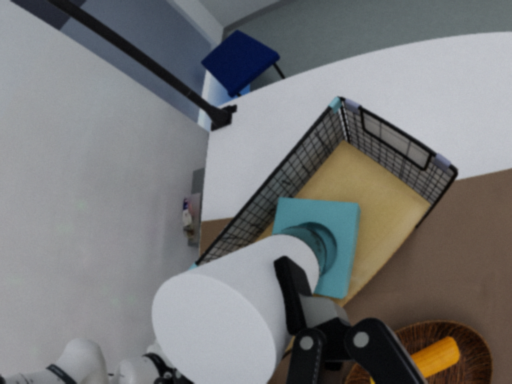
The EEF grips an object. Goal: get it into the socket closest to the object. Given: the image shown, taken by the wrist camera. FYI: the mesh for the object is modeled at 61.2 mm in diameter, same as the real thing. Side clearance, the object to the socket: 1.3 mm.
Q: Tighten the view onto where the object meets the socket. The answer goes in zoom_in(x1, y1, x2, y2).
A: zoom_in(160, 84, 460, 384)
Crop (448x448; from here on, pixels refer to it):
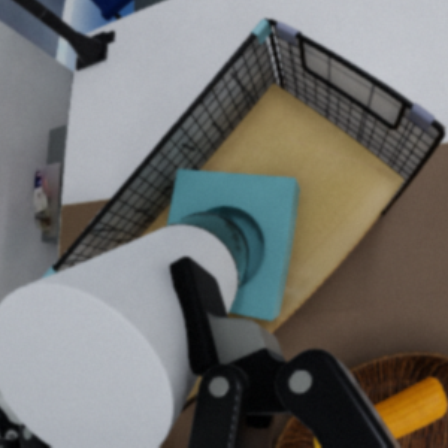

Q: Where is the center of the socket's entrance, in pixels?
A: [222, 248]

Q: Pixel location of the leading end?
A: [206, 253]

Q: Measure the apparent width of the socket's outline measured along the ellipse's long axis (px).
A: 86 px

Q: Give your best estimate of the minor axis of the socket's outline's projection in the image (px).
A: 81 px

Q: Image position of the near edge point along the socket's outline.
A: [263, 254]

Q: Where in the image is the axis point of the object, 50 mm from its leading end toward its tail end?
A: [190, 270]

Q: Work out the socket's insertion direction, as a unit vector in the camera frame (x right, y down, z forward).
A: [0.50, 0.28, 0.82]

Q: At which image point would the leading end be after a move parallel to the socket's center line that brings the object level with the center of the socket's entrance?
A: [212, 254]

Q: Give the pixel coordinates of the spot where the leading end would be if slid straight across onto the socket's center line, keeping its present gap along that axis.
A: [217, 247]

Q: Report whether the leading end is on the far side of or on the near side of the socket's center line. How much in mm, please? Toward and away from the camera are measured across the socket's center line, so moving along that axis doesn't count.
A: Far side, 6.9 mm

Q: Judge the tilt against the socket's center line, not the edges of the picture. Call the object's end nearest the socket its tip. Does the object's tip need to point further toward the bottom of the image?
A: Yes

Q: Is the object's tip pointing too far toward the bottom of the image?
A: No

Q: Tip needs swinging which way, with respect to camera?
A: Toward the camera.

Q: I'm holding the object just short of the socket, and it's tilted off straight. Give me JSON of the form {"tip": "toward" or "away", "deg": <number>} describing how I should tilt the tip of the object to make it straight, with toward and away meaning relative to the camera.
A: {"tip": "toward", "deg": 11}

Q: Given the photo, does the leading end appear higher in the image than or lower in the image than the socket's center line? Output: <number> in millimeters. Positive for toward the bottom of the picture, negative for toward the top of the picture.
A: 5.6

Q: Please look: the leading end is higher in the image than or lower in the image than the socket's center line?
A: Lower
